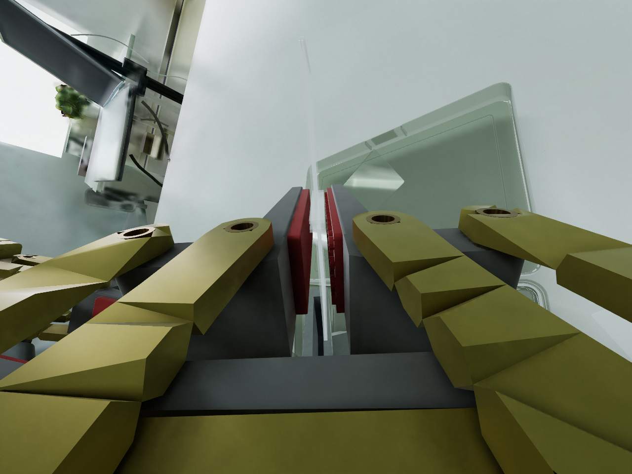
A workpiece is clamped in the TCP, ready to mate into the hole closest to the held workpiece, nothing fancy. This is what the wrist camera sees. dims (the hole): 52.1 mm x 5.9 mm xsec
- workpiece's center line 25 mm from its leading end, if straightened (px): (321, 265)
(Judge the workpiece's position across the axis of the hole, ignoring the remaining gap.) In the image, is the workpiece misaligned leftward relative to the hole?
No
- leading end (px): (325, 306)
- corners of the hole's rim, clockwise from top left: (313, 296), (321, 296), (323, 357), (312, 358)
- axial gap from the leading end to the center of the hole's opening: 20.1 mm
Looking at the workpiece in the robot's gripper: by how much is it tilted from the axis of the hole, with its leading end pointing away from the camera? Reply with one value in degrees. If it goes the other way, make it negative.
1
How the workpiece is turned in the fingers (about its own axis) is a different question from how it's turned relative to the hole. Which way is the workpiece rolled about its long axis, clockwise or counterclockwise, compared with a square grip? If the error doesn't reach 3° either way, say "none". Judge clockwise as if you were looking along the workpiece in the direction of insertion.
none
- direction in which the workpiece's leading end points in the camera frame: [0.08, 0.91, 0.40]
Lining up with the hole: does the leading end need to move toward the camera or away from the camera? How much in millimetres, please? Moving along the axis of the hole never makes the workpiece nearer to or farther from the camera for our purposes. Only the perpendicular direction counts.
11.7 mm away
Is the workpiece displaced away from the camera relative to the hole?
No
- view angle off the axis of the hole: 49°
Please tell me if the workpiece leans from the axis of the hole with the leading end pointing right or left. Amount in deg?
1° left
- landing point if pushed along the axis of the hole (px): (327, 335)
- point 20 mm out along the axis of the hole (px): (314, 294)
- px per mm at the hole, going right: 1.6
